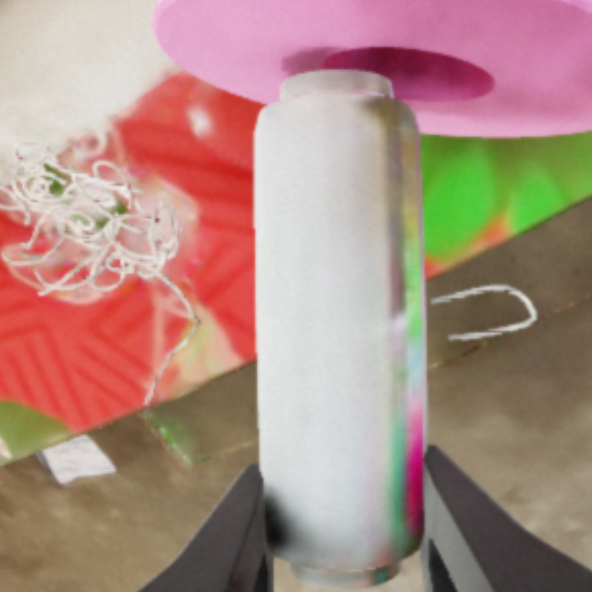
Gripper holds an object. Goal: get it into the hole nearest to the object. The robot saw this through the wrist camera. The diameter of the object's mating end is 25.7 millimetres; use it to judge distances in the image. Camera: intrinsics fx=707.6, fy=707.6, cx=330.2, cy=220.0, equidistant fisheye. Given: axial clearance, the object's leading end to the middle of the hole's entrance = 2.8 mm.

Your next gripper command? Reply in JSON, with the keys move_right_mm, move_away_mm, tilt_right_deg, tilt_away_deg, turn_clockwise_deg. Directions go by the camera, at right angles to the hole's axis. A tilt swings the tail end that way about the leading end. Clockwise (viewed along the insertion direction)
{"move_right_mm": 11.1, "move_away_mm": -0.6, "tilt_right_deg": -8, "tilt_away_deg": 1, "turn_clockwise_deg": 0}
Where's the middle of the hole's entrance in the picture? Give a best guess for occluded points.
[408, 77]
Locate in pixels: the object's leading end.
[336, 86]
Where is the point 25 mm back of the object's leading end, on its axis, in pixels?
[339, 244]
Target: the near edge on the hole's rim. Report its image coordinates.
[416, 49]
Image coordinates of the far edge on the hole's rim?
[401, 99]
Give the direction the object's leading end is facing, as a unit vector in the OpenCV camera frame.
[-0.02, -1.00, 0.10]
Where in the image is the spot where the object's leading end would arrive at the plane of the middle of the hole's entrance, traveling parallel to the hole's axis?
[338, 69]
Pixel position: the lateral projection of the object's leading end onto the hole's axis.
[406, 93]
